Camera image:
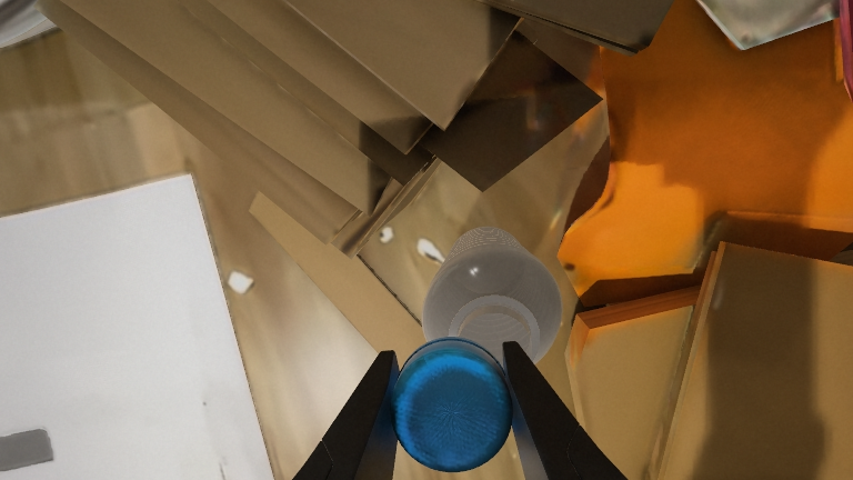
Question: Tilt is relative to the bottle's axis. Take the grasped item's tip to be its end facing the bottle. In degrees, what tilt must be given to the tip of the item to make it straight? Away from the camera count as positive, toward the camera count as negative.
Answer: -9°
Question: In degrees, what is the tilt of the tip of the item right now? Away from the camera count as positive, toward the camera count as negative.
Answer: +9°
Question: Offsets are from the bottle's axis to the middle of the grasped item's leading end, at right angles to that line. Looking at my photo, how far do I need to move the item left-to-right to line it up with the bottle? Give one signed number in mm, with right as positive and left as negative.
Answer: +14 mm
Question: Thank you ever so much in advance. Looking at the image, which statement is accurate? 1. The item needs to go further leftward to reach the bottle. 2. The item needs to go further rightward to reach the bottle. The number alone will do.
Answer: 2
